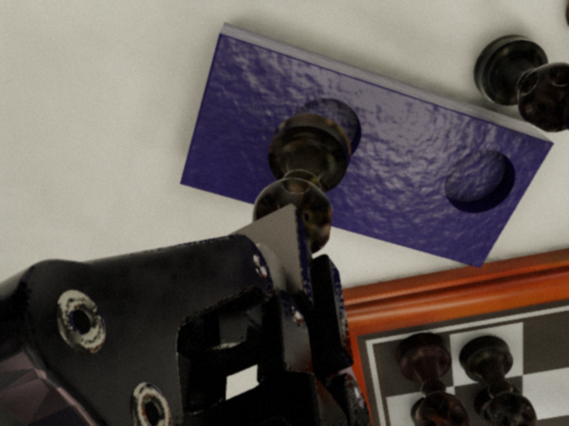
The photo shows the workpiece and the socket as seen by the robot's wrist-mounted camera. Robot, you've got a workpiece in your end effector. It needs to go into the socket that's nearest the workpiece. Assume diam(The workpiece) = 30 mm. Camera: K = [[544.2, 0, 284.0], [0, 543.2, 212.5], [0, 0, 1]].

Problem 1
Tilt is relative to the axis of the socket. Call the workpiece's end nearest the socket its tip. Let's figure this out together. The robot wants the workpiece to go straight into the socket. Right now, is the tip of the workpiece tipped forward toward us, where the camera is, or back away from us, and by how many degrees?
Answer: Forward toward us, 4 degrees.
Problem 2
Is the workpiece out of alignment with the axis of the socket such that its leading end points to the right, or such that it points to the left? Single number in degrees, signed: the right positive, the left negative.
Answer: +13
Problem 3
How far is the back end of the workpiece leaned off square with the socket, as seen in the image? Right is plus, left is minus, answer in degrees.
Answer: -13°
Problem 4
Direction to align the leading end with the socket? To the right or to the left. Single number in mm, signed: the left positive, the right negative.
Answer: -6.5
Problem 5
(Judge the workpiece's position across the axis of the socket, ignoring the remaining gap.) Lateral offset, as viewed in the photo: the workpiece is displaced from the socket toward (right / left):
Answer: Left
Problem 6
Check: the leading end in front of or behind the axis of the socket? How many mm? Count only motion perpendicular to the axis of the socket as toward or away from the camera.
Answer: In front, 6.1 mm
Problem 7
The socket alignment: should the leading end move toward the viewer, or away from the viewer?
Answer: Away
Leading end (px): x=310, y=149
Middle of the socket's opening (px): x=324, y=134
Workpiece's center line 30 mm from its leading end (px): x=297, y=192
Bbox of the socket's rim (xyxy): [287, 98, 361, 168]
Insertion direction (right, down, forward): [-0.02, -0.47, 0.88]
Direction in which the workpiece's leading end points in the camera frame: [0.18, -0.57, 0.80]
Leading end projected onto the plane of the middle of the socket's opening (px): x=306, y=124
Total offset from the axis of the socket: 8.9 mm
